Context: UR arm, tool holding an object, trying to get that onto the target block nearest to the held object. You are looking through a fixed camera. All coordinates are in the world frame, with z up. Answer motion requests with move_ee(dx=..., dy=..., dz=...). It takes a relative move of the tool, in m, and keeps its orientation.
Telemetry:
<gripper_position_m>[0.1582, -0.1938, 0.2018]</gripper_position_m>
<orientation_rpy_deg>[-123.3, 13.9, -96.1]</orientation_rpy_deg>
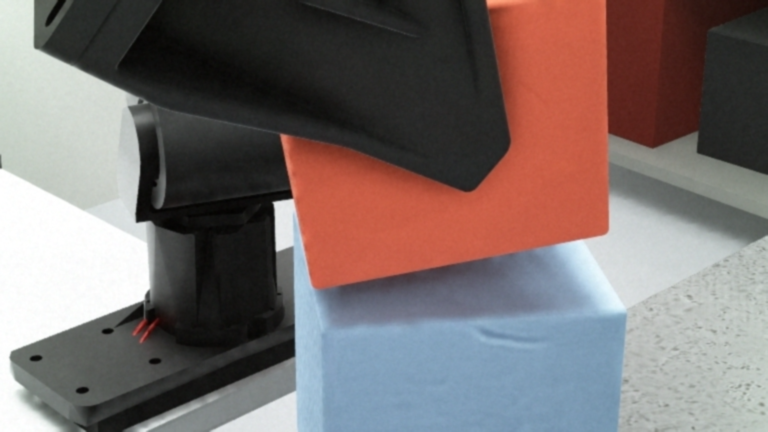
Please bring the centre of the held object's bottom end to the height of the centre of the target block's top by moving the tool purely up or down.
move_ee(dx=0.0000, dy=0.0000, dz=-0.0143)
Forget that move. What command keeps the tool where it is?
move_ee(dx=0.0000, dy=0.0000, dz=0.0000)
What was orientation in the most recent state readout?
[-123.3, 13.9, -96.1]
